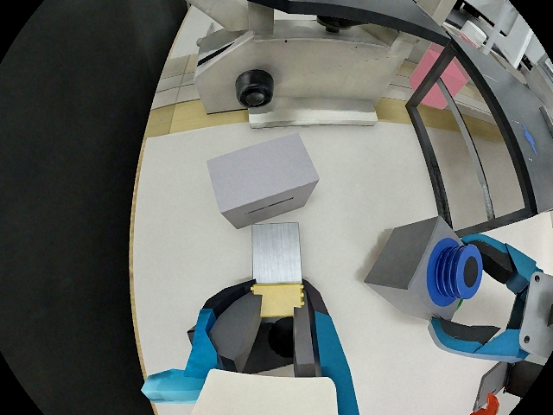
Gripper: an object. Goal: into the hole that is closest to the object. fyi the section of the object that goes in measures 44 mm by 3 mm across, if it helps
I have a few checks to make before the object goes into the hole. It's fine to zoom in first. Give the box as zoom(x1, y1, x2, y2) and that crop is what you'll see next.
zoom(200, 160, 360, 320)
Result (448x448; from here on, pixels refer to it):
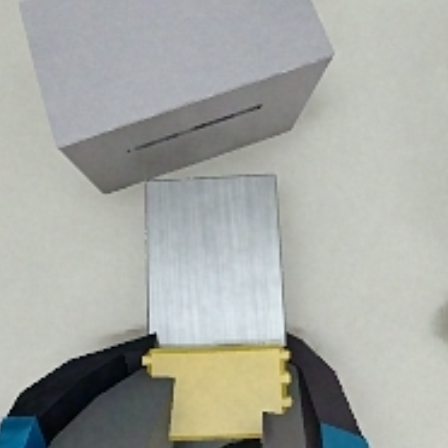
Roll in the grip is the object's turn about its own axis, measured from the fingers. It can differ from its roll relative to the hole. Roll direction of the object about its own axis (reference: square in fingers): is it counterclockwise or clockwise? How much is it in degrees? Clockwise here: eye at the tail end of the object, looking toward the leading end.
0°
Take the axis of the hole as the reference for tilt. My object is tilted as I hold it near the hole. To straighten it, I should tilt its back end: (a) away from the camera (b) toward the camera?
a
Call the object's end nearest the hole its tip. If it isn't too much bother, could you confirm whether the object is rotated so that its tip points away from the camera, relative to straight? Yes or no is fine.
Yes
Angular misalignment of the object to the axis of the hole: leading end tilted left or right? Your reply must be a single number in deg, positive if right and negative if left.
17
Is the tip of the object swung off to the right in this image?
Yes.
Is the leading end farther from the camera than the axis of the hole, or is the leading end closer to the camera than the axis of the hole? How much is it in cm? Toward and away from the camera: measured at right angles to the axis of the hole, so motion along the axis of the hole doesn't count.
Can't tell exactly from this view: probably between 0.70 cm farther and 2.10 cm farther. I'd look again from closer, or from another side.
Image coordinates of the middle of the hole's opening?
(195,128)
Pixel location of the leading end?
(210,177)
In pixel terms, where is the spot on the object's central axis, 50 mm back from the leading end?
(216,328)
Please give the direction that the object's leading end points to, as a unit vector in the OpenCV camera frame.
[-0.04, -0.94, 0.35]
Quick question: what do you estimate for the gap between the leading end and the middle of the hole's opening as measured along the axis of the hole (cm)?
1.45 cm
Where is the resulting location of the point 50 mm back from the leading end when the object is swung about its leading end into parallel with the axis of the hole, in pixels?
(261,319)
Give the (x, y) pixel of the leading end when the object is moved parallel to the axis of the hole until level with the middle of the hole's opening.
(196,138)
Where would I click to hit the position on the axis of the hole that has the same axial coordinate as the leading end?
(210,170)
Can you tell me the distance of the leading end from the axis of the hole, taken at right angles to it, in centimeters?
1.25 cm
